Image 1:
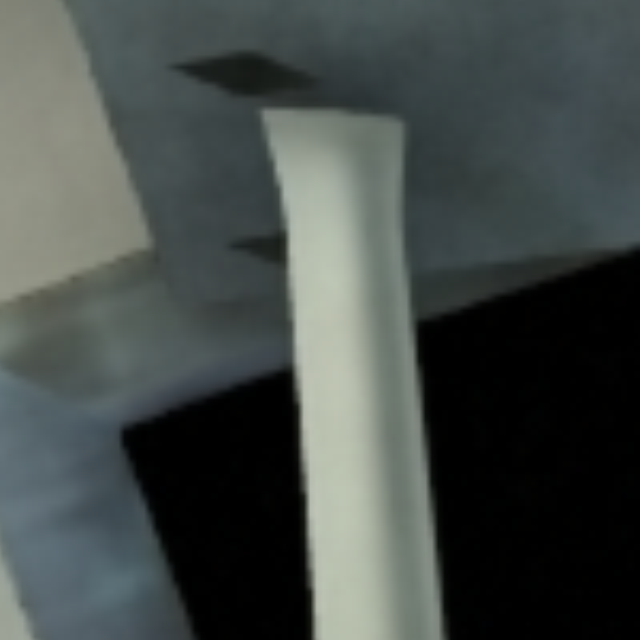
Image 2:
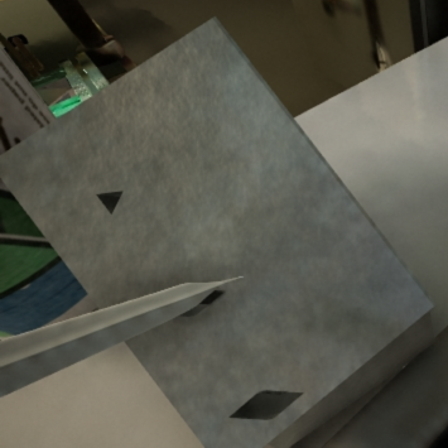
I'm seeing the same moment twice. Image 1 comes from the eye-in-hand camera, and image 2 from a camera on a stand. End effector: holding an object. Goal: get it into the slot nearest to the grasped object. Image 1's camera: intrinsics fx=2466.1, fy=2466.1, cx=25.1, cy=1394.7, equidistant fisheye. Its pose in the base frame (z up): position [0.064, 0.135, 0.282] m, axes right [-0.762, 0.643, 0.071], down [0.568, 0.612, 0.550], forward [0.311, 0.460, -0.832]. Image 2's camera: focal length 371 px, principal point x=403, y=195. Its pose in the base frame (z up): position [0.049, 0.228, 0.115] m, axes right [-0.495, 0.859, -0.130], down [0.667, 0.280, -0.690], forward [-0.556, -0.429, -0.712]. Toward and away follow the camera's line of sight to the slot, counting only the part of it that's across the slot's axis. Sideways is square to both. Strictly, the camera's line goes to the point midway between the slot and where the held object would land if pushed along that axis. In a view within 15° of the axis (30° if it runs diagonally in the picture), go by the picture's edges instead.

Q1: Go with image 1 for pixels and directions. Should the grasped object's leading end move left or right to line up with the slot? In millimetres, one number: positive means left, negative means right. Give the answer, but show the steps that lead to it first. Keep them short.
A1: Leading end at x=333, y=112, slot at x=248, y=74
Gap along the axis ≈ 5.8 mm
Pushed straight in, it lands at x=328, y=68
Its miss has a component of 80.0 px right
Scale that way ≈ 11.16 px/mm
Offset = 80.0 / 11.16 = 7.2 mm
So: 7.2
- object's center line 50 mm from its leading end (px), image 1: x=376, y=561
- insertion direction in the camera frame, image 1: [-0.01, -0.96, 0.26]
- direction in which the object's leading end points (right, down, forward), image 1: [0.00, -0.96, 0.27]
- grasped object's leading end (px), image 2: x=208, y=287
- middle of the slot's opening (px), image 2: x=188, y=302
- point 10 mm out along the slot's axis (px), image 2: x=159, y=314
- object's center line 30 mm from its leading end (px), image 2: x=78, y=335
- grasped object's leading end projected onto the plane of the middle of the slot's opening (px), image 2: x=221, y=282
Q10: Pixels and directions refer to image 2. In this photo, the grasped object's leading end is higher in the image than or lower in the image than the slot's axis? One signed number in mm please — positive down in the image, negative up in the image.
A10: -1.2
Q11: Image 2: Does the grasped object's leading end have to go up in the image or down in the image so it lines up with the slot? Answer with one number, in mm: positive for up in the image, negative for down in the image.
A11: -1.2
